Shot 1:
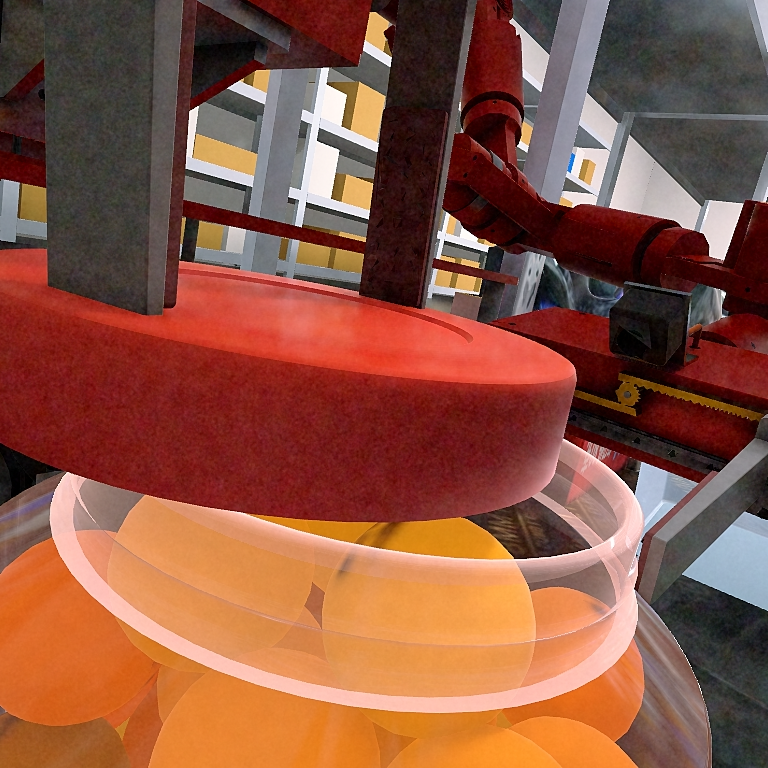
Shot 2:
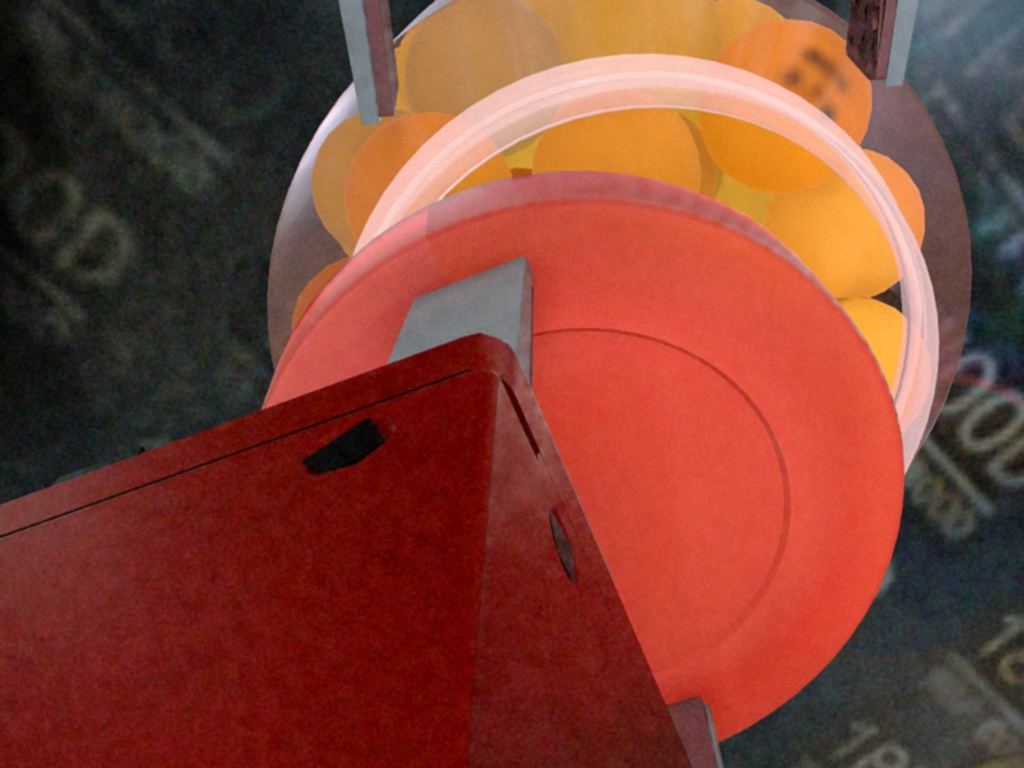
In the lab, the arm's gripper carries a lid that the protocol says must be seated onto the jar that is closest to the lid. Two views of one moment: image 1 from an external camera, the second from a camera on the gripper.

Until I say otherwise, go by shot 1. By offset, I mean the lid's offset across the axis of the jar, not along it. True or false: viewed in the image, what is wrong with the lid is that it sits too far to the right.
False
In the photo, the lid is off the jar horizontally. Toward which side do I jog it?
The right side
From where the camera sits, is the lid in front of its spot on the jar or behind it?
behind
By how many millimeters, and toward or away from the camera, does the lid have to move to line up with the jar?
1 mm toward the camera.
